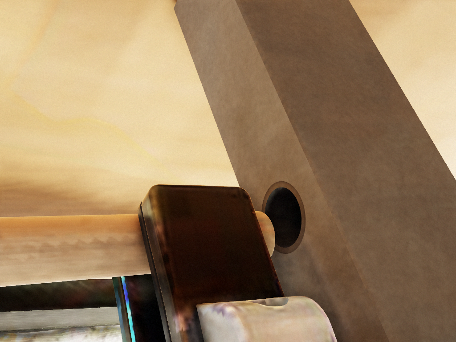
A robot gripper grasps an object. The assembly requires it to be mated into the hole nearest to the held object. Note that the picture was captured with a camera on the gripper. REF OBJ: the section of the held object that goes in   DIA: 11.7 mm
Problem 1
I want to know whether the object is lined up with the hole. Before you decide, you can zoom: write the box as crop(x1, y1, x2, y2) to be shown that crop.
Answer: crop(110, 112, 340, 342)
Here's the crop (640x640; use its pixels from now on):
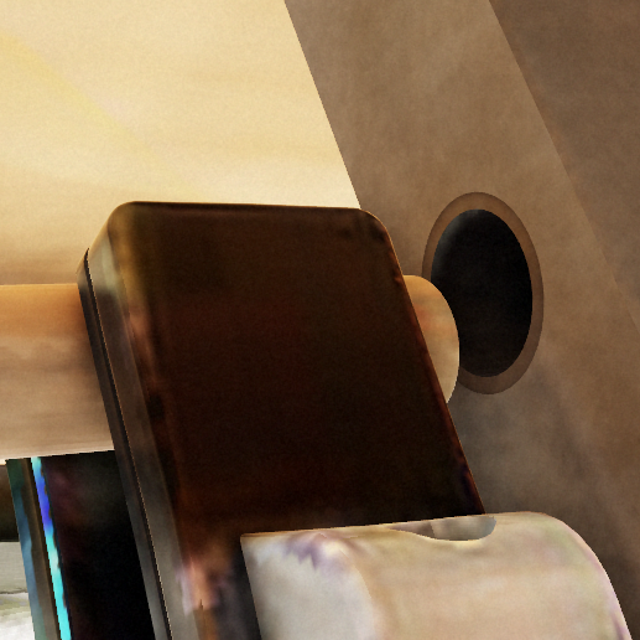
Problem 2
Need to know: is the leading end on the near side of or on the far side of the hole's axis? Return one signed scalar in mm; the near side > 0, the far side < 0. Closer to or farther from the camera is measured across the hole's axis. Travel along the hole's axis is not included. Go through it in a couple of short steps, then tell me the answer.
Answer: Leading end at (420, 348), hole at (479, 292)
Gap along the axis ≈ 2.6 mm
Pushed straight in, it lands at (446, 346)
Its miss has a component of 37.2 px to the far side
Scale that way ≈ 7.54 px/mm
Offset = 37.2 / 7.54 = 4.9 mm
Answer: -4.9
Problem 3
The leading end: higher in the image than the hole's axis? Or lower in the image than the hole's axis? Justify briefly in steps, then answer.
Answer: Leading end at (420, 348), hole at (479, 292)
Gap along the axis ≈ 2.6 mm
Pushed straight in, it lands at (446, 346)
Its miss has a component of 50.3 px toward the bottom of the picture
Scale that way ≈ 12.77 px/mm
Offset = 50.3 / 12.77 = 3.9 mm
Answer: Lower
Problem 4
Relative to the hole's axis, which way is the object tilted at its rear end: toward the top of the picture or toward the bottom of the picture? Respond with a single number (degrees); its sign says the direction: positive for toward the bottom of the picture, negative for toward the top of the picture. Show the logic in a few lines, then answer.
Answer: Leading end at (420, 348)
20 mm back along its center line: (193, 360)
If it were straight, that would be at (193, 369)
The difference has a component of 9.5 px toward the top of the picture
At about 13.95 px/mm, that's 9.5 / 13.95 = 0.7 mm
Its rear end leans asin(0.7 / 20) = 2° that way, so its leading end points toward the bottom of the picture
Answer: -2
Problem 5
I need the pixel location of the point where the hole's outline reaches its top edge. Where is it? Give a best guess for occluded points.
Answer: (471, 209)
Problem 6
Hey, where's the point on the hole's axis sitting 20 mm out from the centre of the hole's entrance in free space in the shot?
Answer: (253, 309)
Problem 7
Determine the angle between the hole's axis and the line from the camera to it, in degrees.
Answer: 53°
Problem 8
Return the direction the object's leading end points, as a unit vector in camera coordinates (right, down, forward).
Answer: [0.85, 0.02, 0.53]
